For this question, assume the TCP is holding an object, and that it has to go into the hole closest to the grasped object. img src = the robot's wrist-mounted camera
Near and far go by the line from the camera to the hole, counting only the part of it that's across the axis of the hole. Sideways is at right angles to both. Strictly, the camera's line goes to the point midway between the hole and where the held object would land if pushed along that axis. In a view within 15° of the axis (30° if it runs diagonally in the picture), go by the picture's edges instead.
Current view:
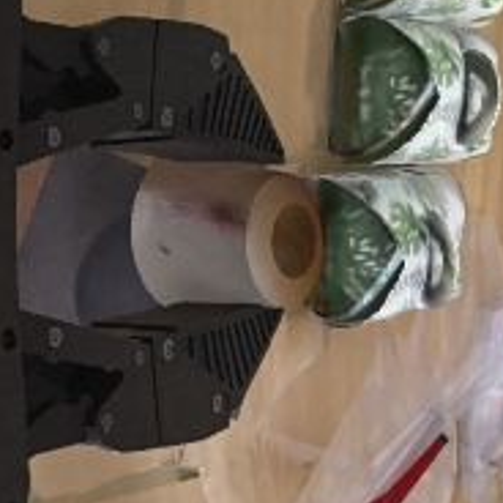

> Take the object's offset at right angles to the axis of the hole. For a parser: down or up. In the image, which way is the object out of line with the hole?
up
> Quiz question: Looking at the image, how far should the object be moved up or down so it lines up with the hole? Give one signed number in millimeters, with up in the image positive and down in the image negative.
-24 mm
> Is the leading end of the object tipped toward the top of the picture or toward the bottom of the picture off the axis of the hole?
Down
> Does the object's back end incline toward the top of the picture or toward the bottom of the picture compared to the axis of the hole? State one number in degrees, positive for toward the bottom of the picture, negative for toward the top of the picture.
-17
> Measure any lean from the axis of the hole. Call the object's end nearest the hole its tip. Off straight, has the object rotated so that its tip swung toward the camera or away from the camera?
Toward the camera
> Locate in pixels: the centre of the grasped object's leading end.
(189, 229)
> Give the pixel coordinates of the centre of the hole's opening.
(146, 288)
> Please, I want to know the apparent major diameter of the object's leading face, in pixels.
165
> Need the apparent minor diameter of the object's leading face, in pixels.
113
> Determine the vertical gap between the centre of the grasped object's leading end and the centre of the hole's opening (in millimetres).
21
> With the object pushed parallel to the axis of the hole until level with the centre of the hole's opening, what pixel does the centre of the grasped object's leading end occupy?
(162, 218)
